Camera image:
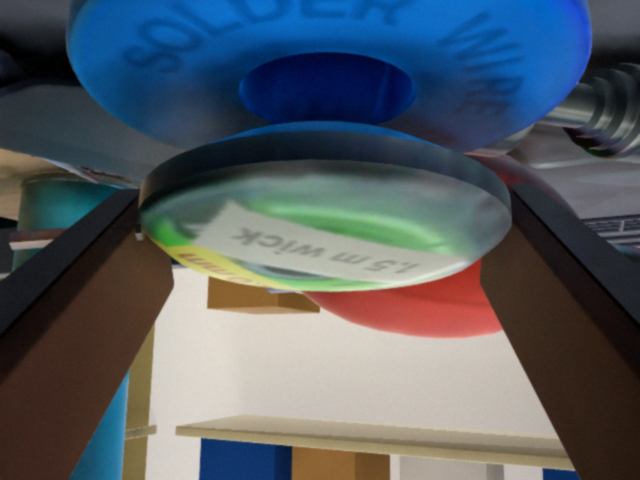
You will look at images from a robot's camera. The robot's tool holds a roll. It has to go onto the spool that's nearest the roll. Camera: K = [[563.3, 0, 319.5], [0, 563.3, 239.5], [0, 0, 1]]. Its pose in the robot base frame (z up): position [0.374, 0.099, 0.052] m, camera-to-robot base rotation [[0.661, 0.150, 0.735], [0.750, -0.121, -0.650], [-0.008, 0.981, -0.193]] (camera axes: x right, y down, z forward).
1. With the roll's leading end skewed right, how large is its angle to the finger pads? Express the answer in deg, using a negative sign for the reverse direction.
1

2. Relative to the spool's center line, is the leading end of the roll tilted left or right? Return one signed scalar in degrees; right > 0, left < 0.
0

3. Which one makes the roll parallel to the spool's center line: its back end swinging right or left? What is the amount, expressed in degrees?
0°
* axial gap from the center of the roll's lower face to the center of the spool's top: 6.3 mm

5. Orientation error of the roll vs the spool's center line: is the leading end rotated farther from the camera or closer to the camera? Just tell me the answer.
farther
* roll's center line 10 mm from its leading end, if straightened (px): (324, 253)

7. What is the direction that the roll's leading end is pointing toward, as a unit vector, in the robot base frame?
[0.09, -0.07, -0.99]

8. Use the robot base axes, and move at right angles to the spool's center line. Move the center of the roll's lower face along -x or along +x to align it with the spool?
-x
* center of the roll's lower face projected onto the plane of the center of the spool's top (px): (324, 139)

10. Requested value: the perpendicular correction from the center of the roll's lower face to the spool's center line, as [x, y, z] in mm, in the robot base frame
[-9.9, 8.9, 0.0]

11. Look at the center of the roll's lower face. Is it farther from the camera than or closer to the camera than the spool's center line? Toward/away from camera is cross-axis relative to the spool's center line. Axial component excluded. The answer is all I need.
farther

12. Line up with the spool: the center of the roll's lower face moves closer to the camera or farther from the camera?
closer
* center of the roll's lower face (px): (324, 182)
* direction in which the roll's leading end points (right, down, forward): [0.02, -0.95, 0.30]
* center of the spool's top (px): (327, 97)
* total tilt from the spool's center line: 6°
